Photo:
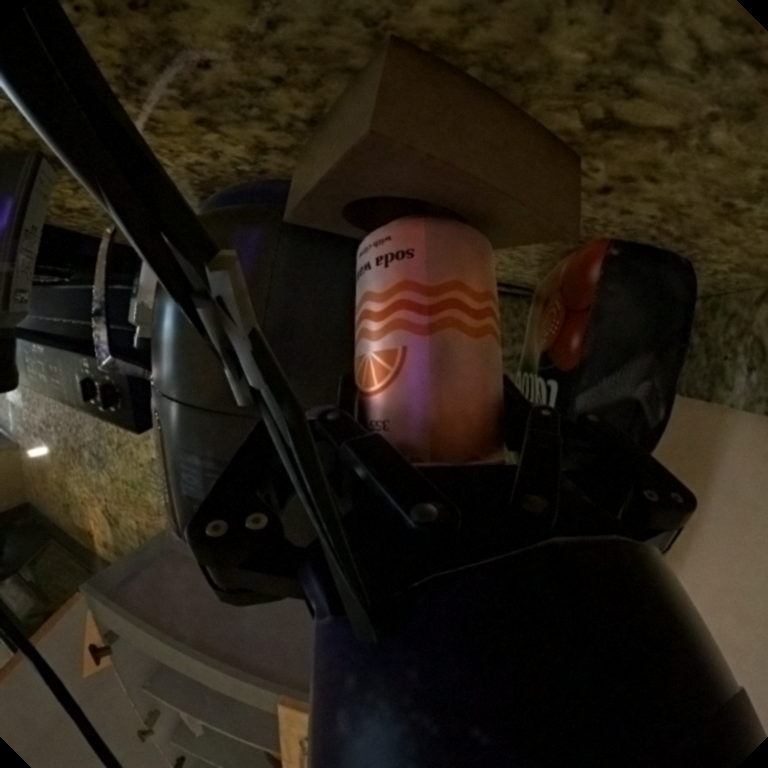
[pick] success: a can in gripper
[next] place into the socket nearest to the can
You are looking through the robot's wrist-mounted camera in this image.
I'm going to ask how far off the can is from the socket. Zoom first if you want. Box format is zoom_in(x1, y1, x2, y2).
zoom_in(270, 40, 700, 470)
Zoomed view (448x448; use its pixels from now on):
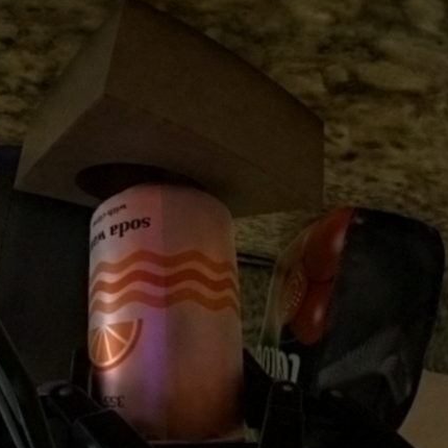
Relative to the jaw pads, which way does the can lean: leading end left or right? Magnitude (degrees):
0°
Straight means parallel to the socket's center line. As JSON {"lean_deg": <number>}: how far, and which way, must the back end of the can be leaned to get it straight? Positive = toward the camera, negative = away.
{"lean_deg": -13}
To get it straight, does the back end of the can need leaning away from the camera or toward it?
Away from the camera
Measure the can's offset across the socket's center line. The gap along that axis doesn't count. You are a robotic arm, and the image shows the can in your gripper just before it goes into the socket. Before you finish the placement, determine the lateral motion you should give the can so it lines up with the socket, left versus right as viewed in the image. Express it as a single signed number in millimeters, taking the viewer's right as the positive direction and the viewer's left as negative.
-9.5 mm
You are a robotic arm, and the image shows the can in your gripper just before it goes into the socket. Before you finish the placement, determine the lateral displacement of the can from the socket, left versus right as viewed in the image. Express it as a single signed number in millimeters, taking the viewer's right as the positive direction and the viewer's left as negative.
+9.5 mm
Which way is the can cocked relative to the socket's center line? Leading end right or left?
left
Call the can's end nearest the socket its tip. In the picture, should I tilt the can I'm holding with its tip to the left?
No
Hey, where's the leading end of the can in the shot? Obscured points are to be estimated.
[160, 206]
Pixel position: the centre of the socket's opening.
[143, 190]
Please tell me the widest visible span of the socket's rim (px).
139
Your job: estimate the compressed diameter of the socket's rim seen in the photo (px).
45
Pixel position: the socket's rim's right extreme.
[210, 202]
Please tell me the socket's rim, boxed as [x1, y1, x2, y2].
[74, 162, 212, 212]
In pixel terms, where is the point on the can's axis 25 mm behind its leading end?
[162, 253]
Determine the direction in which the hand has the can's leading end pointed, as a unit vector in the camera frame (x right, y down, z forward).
[0.00, -0.99, 0.11]
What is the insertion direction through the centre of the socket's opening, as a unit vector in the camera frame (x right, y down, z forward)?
[0.15, -0.98, -0.12]
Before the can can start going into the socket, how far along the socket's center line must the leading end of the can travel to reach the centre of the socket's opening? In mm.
7.0 mm
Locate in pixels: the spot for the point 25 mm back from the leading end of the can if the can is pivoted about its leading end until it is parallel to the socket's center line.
[153, 256]
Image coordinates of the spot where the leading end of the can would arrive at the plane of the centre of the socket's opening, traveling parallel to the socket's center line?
[162, 193]
